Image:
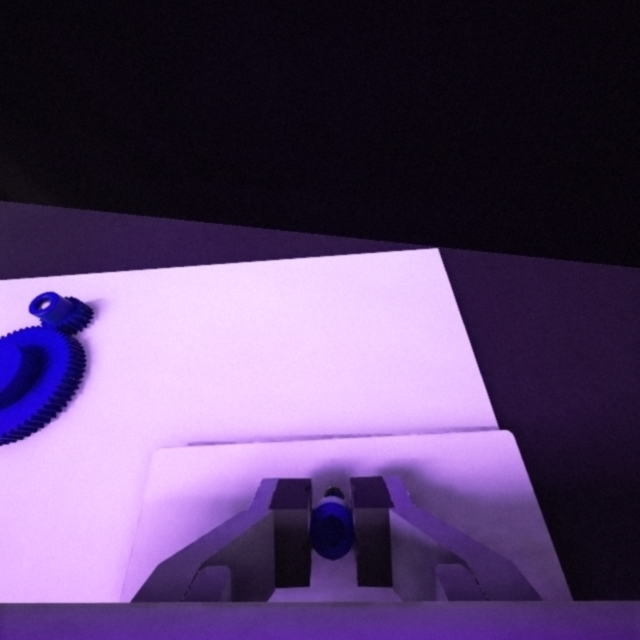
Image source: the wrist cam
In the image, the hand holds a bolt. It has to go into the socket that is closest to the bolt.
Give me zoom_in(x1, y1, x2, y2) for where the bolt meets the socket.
zoom_in(290, 440, 390, 540)
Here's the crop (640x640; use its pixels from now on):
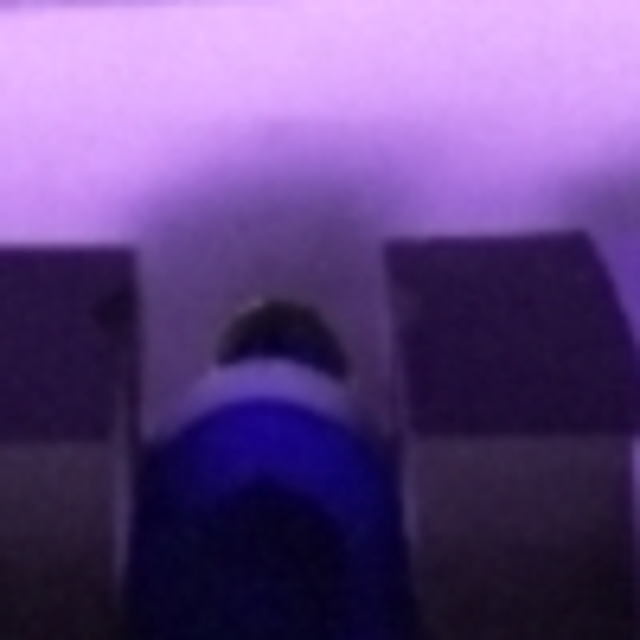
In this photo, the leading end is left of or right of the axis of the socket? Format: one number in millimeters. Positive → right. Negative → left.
0.2
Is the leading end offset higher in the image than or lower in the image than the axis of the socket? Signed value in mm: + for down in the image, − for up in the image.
0.3
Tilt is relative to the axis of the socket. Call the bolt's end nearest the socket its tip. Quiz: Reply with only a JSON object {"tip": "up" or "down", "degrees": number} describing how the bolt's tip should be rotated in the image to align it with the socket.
{"tip": "down", "degrees": 6}
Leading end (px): (279, 409)
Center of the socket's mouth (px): (278, 389)
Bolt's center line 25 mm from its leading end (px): (269, 555)
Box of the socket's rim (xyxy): [203, 301, 353, 481]
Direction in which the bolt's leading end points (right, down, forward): [0.07, 0.39, 0.92]
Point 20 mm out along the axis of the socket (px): (271, 438)
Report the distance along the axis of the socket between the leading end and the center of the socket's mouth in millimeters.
Unclear when looking along the axis: about 0 to 13 mm. A side view would help.
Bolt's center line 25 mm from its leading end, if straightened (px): (270, 484)
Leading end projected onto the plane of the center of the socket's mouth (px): (281, 395)
